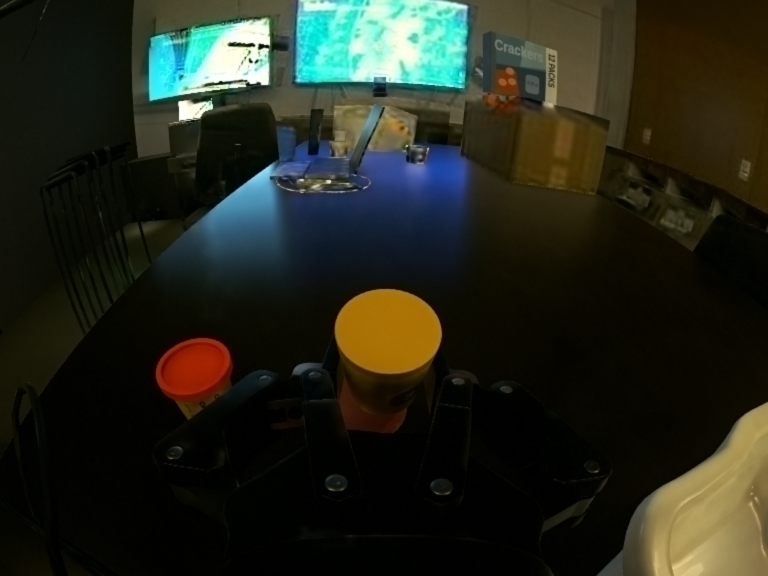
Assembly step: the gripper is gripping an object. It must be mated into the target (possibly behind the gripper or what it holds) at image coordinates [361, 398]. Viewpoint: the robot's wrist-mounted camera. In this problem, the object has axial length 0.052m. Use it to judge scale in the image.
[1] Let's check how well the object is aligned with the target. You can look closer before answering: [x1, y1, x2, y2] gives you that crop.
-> [260, 250, 510, 500]
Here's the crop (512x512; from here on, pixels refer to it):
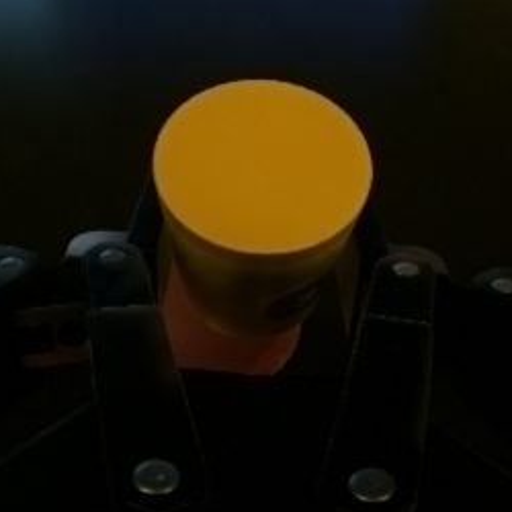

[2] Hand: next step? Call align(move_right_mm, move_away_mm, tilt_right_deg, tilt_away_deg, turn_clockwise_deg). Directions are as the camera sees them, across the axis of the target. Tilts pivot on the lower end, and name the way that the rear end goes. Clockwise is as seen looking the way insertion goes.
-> align(-12.0, 1.5, 0, 14, 0)
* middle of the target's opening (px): [207, 303]
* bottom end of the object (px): [251, 276]
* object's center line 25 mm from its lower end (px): [256, 227]
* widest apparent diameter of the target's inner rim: 160 px
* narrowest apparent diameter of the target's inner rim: 121 px
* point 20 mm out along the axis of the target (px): [207, 254]
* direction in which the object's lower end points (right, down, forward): [-0.05, 0.70, 0.71]
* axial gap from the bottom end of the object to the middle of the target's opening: 14 mm
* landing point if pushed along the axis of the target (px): [249, 308]
